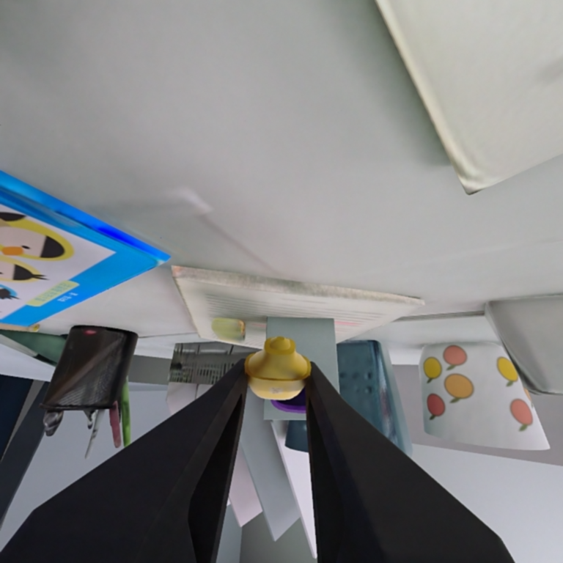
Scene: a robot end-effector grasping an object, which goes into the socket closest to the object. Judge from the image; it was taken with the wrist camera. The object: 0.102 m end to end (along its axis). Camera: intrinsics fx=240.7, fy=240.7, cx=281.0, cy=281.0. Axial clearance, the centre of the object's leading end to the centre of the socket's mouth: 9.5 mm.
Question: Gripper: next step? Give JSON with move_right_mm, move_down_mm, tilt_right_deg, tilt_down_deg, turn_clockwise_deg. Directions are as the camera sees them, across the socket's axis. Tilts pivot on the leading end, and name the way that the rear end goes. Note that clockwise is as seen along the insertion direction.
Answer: {"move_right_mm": 16.3, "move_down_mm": 3.8, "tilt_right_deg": 1, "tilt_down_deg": 9, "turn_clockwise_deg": 0}
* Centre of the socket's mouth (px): x=299, y=395
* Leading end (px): x=275, y=389
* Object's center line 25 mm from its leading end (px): x=276, y=383
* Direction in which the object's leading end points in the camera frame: [-0.03, 0.52, 0.86]
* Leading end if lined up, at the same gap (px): x=301, y=396
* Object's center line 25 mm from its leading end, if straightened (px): x=276, y=391
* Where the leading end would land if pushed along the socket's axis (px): x=275, y=389
